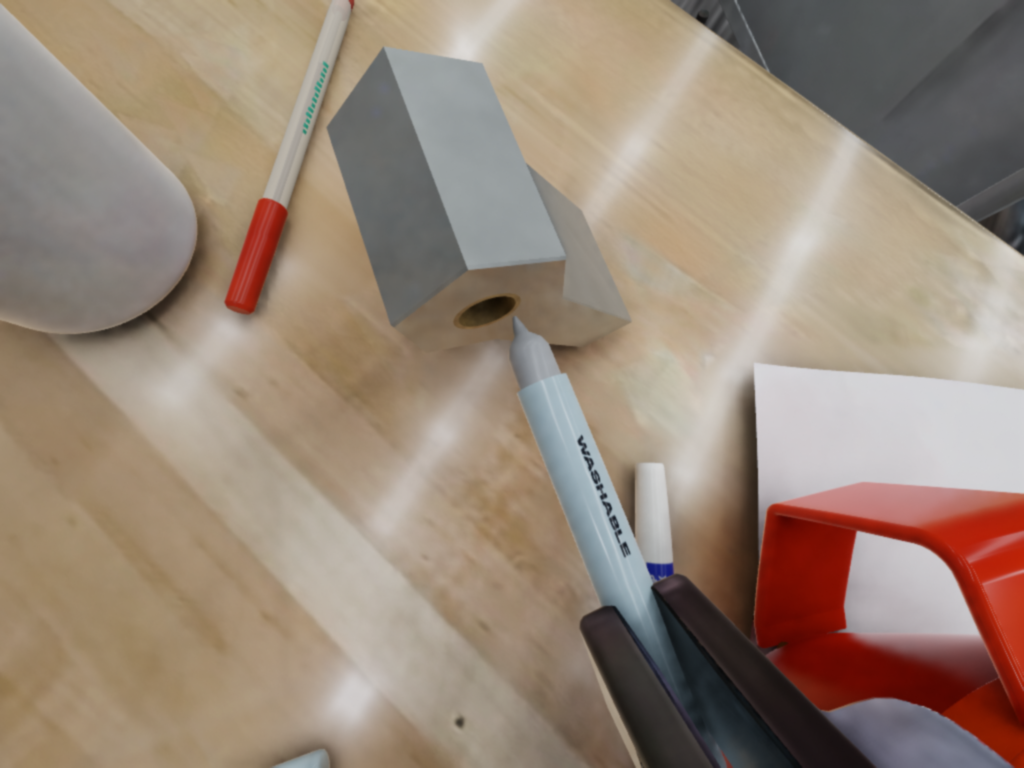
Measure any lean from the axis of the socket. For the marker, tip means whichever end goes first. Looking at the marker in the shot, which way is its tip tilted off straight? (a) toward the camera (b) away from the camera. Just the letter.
a
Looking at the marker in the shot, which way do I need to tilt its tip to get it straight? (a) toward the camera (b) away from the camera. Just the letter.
b
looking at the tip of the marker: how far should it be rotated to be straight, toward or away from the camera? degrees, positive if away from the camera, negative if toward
+2°
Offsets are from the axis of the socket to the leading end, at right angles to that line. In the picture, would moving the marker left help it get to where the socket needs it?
Yes
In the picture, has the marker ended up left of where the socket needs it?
No
